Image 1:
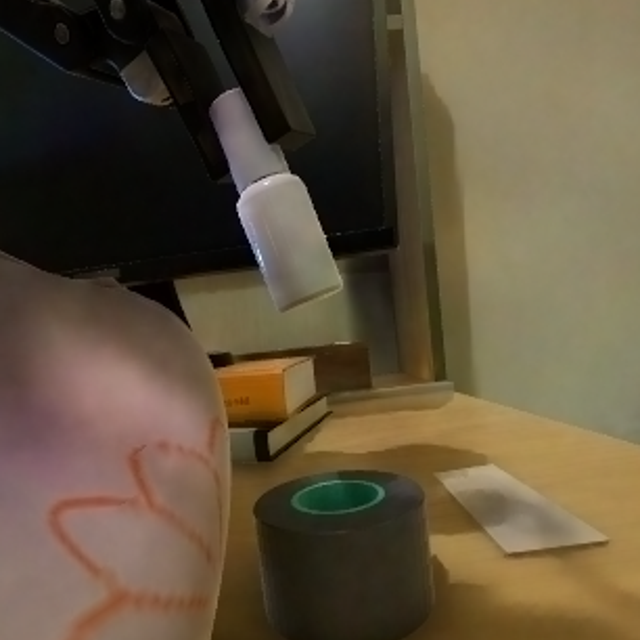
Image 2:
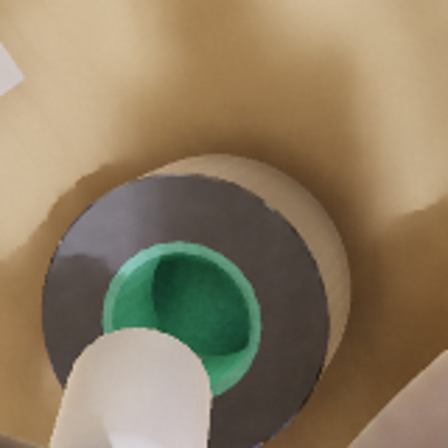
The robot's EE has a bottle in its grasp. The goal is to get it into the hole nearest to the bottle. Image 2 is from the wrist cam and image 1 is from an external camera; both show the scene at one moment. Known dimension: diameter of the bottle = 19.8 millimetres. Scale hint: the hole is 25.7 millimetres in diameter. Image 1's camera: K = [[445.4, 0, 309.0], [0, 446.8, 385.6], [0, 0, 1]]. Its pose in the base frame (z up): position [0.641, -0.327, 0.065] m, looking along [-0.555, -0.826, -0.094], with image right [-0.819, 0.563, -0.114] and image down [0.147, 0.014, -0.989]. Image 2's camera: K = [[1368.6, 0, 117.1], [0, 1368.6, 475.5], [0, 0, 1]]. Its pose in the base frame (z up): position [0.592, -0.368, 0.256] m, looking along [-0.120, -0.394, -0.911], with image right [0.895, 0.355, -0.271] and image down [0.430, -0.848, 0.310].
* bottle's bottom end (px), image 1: (311, 301)
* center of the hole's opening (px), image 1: (337, 495)
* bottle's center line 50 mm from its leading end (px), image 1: (242, 128)
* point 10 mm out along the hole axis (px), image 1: (334, 464)
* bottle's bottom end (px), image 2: (140, 389)
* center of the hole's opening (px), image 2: (180, 323)
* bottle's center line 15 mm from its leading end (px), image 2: (130, 442)
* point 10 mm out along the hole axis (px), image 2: (167, 335)
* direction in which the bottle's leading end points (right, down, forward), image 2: [0.10, -0.51, 0.85]
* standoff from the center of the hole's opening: 60.1 mm
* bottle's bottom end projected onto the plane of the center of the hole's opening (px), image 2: (226, 305)
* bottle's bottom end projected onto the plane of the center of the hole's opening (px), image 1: (334, 506)
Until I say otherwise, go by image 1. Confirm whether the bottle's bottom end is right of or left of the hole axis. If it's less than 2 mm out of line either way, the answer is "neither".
neither
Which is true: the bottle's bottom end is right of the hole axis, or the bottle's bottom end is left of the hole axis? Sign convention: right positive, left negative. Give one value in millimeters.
-1.2
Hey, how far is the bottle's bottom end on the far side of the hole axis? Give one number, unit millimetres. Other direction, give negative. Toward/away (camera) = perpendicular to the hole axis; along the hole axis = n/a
-9.1
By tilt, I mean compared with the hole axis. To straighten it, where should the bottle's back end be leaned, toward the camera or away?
It should be leaned away from the camera.
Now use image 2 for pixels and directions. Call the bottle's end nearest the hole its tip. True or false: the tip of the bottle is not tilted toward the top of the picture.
False
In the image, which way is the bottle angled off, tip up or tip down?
Tip up
